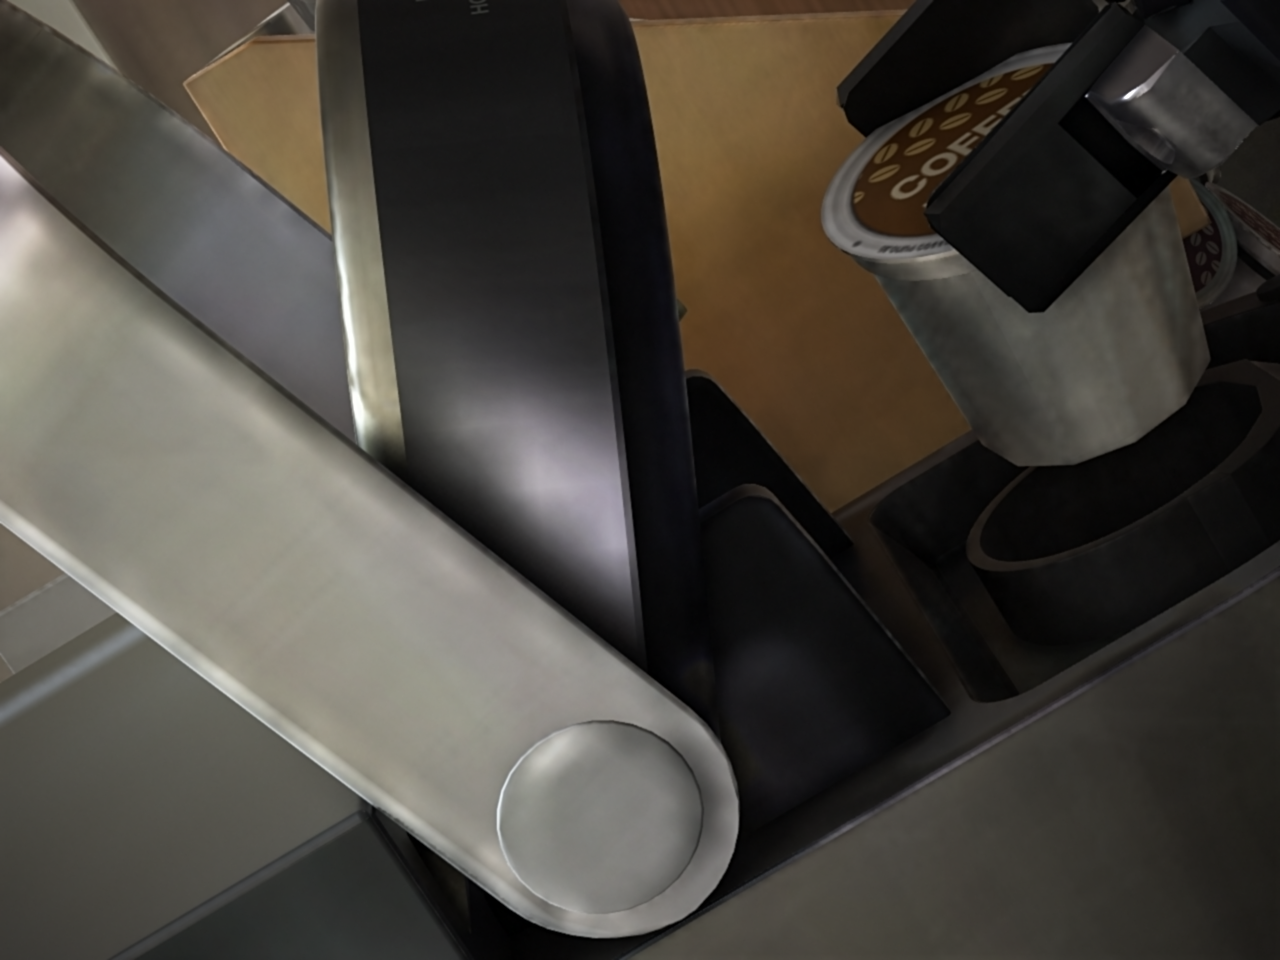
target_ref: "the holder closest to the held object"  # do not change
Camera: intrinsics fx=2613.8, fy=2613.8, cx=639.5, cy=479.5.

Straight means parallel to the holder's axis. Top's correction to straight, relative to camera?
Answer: 15° away from the camera.
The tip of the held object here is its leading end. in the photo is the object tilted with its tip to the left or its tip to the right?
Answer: left
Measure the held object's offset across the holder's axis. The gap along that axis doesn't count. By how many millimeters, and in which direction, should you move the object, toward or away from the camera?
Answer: 15.7 mm toward the camera
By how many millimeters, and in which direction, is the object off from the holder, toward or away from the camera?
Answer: 15.7 mm away from the camera
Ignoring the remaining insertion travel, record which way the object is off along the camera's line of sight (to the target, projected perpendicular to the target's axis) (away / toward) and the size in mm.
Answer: Away, 15.7 mm
